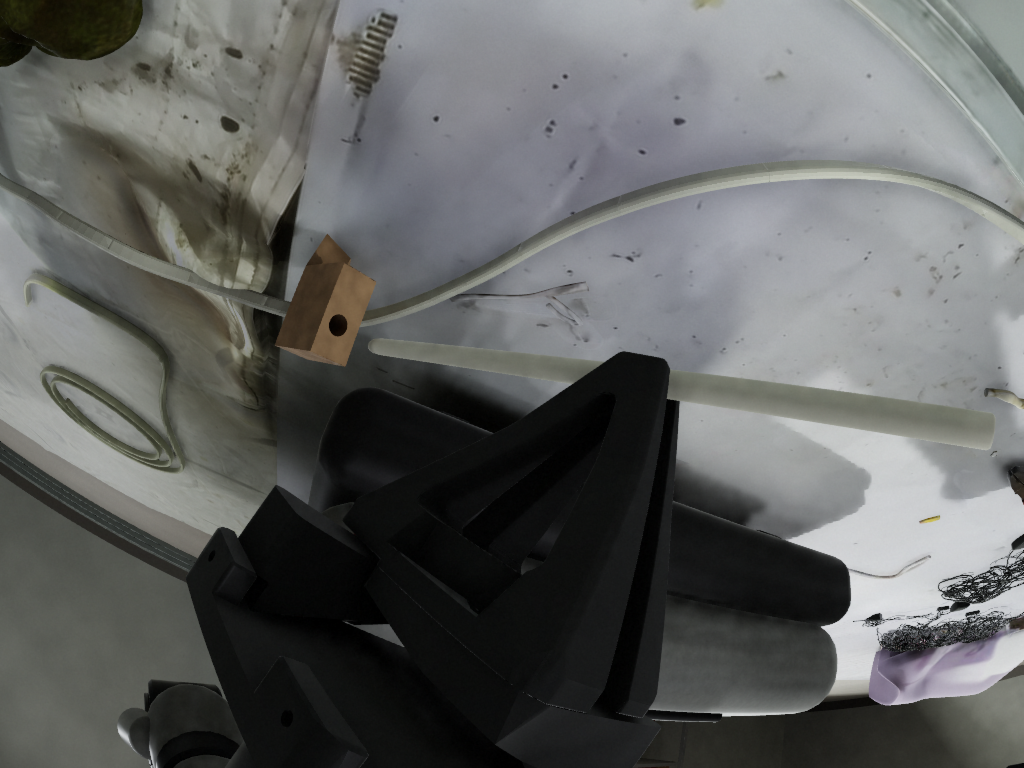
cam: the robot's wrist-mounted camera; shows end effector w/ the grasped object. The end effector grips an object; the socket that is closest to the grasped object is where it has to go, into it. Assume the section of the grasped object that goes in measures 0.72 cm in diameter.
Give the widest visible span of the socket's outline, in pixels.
22 px
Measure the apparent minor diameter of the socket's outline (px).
18 px
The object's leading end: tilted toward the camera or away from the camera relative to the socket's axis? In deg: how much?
away, 8°
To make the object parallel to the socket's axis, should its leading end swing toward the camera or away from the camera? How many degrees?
toward, 8°
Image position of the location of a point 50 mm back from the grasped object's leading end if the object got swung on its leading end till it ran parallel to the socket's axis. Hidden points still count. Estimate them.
[451, 355]
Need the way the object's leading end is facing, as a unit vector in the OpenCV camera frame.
[-0.70, -0.12, 0.71]
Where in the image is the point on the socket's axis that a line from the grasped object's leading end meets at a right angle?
[364, 327]
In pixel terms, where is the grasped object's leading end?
[371, 345]
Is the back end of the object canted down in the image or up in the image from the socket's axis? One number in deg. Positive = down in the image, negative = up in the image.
0
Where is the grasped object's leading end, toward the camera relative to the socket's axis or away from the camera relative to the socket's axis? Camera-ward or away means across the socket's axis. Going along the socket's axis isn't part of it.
away
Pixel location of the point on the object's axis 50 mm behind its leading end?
[437, 353]
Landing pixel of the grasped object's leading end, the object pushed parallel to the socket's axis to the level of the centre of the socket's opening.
[345, 342]
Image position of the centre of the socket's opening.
[338, 325]
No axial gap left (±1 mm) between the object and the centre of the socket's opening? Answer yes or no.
no
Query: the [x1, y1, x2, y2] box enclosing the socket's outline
[328, 314, 347, 336]
